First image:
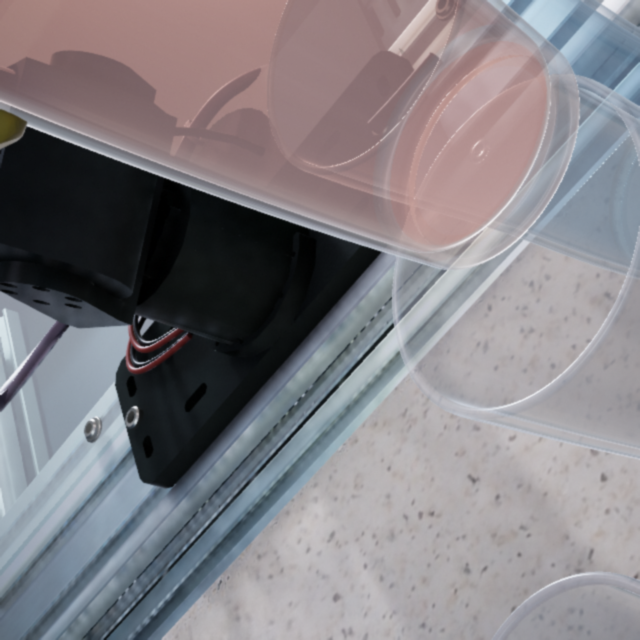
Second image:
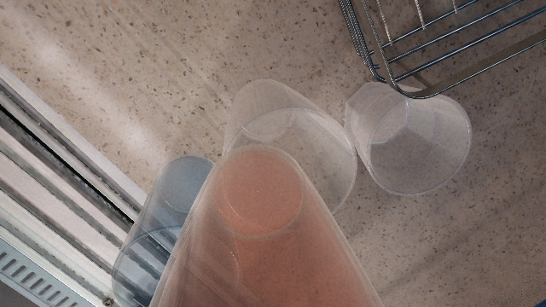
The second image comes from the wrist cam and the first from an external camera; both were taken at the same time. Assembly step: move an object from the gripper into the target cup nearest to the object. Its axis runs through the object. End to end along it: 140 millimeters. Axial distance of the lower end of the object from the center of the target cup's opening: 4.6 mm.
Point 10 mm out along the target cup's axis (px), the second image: (293, 182)
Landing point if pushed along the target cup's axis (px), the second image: (255, 186)
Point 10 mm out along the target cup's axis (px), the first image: (479, 230)
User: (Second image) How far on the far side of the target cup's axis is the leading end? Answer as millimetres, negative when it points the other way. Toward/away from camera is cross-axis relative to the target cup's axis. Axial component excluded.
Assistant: 0
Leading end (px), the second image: (256, 189)
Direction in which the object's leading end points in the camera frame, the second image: [-0.07, -0.38, 0.92]
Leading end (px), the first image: (489, 155)
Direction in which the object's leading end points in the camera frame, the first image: [0.75, 0.34, 0.56]
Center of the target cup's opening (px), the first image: (510, 243)
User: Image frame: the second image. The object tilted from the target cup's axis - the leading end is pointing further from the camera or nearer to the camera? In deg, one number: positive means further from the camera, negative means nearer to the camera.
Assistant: +1
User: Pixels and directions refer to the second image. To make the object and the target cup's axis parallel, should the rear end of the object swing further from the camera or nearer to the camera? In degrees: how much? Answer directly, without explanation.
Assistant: Further, 1°
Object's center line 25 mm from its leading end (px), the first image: (412, 113)
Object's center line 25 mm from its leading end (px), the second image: (257, 211)
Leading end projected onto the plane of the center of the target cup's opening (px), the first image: (503, 162)
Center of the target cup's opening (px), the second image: (290, 174)
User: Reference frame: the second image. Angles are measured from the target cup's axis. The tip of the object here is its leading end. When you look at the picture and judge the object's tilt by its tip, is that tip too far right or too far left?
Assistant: The tip is too far right.
